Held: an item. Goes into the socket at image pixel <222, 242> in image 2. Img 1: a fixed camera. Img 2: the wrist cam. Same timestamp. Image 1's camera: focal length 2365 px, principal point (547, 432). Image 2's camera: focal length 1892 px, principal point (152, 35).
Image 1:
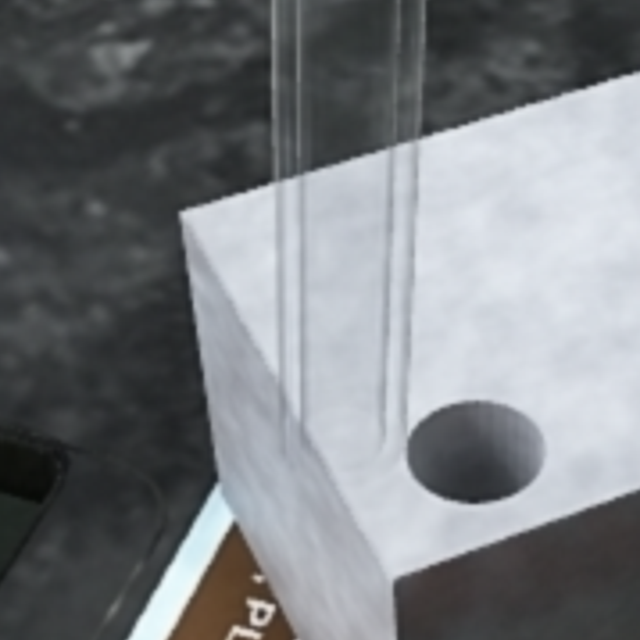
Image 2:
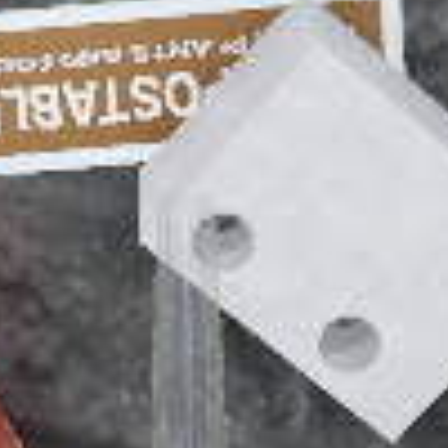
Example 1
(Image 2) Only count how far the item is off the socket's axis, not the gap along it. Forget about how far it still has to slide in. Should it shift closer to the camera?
No

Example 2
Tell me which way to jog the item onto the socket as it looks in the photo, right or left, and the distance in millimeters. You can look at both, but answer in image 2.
Right, 5.9 millimeters

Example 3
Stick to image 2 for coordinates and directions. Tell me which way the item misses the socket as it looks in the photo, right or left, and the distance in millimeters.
Left, 5.9 millimeters

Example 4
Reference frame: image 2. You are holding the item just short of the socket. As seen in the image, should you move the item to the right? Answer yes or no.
Yes

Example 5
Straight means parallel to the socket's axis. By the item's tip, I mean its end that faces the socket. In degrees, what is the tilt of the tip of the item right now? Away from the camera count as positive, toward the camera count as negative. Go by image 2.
-4.6°

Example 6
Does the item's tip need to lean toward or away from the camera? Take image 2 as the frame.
It needs to lean away from the camera.
